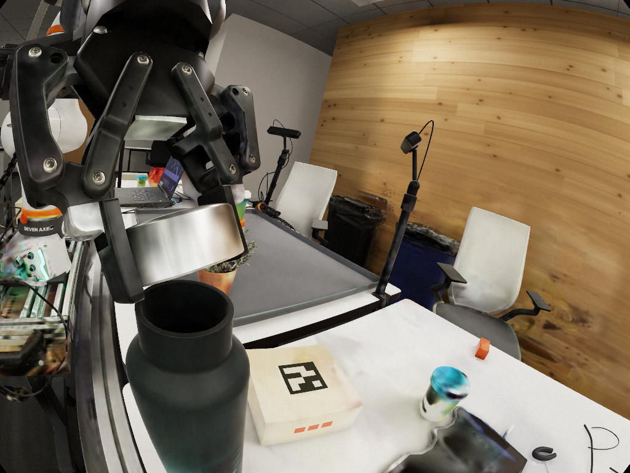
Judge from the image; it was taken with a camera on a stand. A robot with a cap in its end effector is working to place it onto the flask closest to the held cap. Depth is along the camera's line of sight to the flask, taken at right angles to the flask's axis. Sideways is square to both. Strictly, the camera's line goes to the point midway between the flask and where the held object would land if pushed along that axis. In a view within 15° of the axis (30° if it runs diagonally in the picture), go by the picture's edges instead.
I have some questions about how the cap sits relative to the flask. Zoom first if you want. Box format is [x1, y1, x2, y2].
[90, 170, 280, 360]
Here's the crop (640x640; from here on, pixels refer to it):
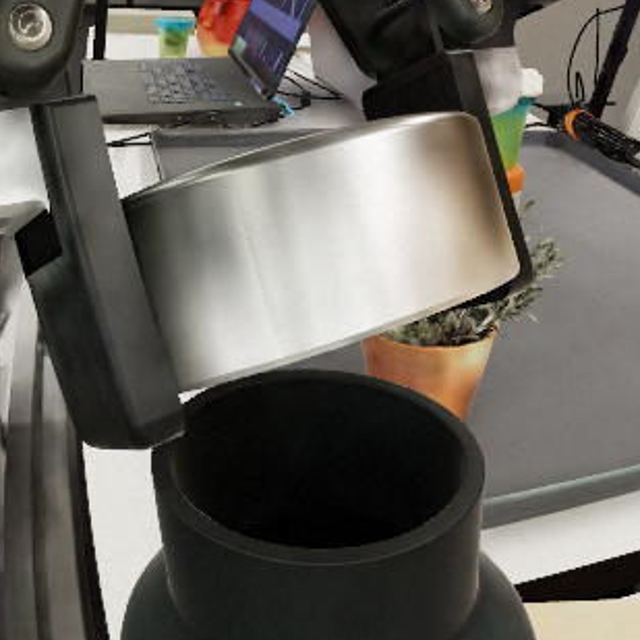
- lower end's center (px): [321, 332]
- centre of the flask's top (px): [317, 450]
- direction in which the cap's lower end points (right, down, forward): [0.26, 0.96, 0.09]
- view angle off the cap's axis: 86 deg
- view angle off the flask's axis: 56 deg
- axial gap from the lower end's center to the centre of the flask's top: 18.5 mm
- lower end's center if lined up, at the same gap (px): [317, 332]
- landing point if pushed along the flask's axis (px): [321, 450]
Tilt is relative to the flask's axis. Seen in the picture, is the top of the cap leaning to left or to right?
left
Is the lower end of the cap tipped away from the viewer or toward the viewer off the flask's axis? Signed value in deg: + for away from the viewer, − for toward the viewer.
-22
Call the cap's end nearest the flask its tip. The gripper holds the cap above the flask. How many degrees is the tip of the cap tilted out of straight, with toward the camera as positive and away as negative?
+22°
